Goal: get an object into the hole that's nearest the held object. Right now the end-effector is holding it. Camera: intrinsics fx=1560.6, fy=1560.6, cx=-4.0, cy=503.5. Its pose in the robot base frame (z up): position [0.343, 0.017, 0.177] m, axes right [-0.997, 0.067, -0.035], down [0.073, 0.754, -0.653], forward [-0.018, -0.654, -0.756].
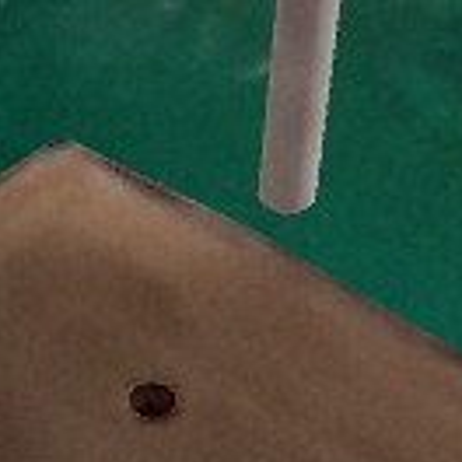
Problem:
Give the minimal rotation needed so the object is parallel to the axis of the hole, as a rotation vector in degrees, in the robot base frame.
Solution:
[0, -1, 0]
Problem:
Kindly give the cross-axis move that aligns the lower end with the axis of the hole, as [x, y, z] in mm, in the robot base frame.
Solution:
[10.3, 0.2, 0.0]
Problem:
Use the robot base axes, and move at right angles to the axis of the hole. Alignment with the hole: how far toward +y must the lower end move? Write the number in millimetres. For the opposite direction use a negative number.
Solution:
0.2
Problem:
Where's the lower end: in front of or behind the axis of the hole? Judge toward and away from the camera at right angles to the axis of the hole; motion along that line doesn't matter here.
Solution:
Behind
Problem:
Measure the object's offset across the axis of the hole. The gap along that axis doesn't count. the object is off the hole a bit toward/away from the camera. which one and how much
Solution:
away, 2.4 mm
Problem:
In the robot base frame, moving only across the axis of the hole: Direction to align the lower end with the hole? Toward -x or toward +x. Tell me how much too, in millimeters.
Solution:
+x, 10.3 mm
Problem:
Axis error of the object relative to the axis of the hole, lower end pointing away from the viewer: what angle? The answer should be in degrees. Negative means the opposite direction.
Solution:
0
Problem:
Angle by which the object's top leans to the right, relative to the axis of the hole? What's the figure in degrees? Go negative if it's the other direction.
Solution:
-1
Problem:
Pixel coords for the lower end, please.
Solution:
(286, 201)
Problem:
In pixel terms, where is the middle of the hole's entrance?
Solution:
(152, 399)
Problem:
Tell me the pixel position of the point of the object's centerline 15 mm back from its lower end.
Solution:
(303, 42)
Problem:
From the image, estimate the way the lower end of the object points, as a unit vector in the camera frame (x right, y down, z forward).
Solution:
[0.05, 0.66, 0.75]
